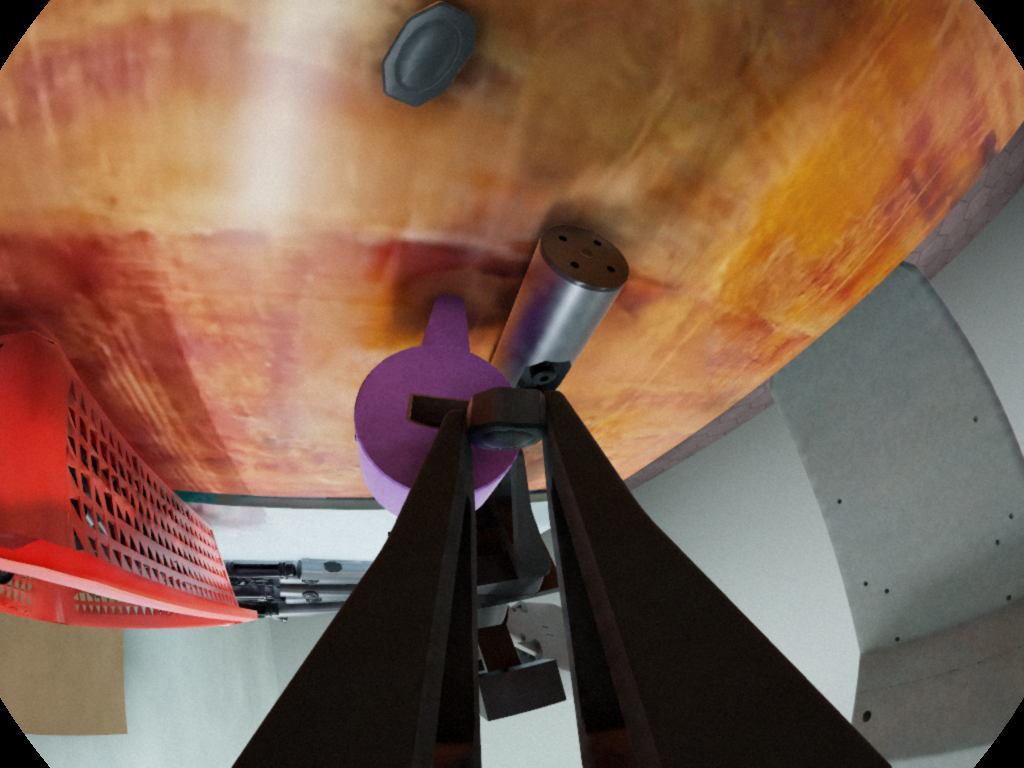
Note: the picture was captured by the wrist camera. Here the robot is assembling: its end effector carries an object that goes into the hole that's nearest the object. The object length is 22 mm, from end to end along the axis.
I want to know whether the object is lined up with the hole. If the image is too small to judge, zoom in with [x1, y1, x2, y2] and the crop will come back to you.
[360, 300, 630, 570]
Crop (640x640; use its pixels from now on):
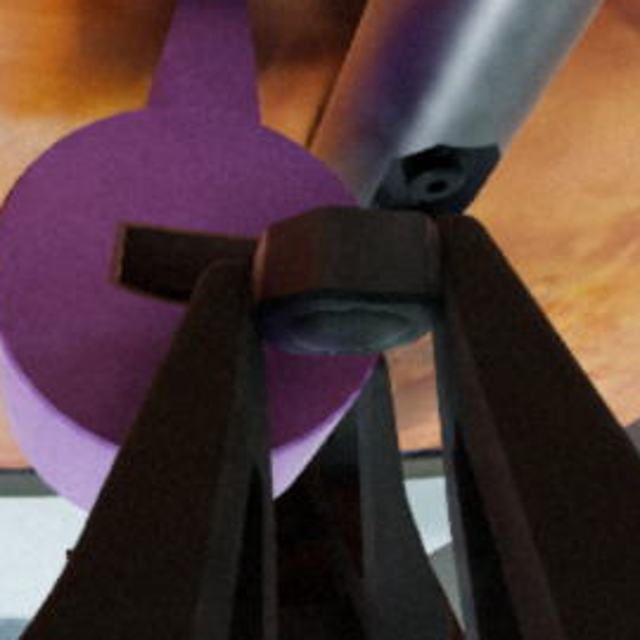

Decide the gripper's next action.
Tilt the object's back end 15 degrees away from the camera, pivoting on its leading end. Shift the object 14 mm left and 8 mm away from the camera. Then push it straight in.
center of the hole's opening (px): (192, 267)
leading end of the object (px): (323, 320)
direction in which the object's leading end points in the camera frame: [-0.20, 0.33, 0.92]
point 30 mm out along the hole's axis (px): (241, 89)

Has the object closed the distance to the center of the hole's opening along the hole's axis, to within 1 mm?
no
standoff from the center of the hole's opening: 14 mm
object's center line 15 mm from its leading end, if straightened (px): (369, 235)
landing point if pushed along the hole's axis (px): (290, 380)
